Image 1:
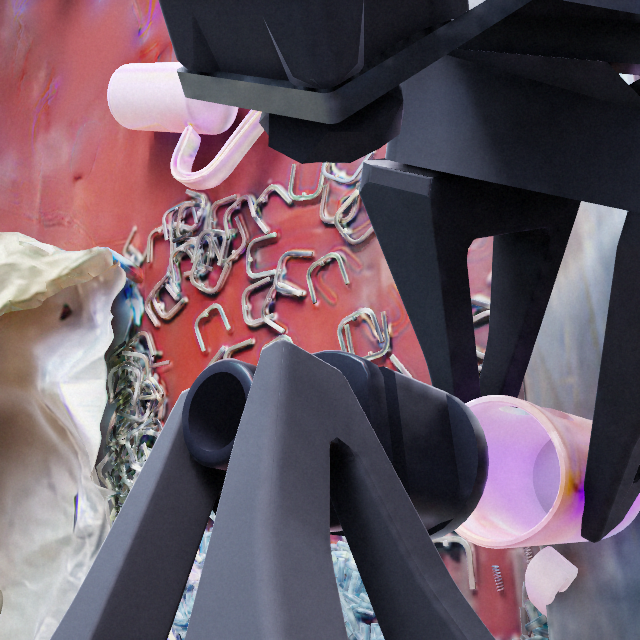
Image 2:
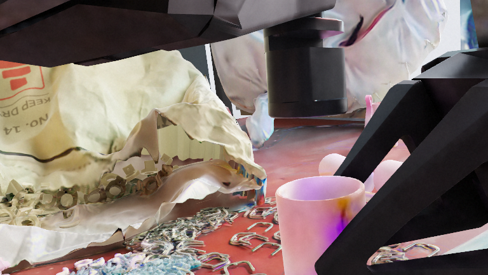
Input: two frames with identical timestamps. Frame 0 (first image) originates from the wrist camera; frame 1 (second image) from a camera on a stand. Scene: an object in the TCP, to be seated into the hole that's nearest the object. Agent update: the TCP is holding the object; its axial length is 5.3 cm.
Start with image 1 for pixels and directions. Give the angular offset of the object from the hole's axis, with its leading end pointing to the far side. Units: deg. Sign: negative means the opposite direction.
-1.5
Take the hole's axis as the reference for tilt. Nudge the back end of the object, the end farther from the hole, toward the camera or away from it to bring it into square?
Toward the camera
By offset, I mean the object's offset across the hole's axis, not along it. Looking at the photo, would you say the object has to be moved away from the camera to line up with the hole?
No
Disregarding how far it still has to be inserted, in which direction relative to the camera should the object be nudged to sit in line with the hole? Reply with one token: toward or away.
toward
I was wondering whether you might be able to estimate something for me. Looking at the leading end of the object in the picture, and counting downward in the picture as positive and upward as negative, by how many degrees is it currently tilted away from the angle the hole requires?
+4.2°
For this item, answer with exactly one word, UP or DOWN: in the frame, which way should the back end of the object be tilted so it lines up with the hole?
DOWN
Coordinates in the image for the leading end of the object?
(421, 463)
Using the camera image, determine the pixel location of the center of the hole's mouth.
(492, 469)
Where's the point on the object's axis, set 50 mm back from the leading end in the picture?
(230, 414)
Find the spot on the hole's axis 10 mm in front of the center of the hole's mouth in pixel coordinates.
(471, 467)
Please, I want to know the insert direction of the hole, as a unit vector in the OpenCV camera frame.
[0.60, 0.20, 0.78]
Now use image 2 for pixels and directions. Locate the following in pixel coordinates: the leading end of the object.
(307, 115)
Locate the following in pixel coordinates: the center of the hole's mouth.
(319, 187)
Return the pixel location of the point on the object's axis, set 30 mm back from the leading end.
(303, 27)
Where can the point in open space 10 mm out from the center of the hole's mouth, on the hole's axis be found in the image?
(316, 159)
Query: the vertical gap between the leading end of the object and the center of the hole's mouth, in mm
26 mm
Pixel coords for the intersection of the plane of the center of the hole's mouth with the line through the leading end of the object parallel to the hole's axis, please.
(315, 186)
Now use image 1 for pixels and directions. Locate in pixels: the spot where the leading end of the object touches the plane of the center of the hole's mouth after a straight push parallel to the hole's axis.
(482, 469)
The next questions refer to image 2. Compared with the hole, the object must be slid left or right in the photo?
Right
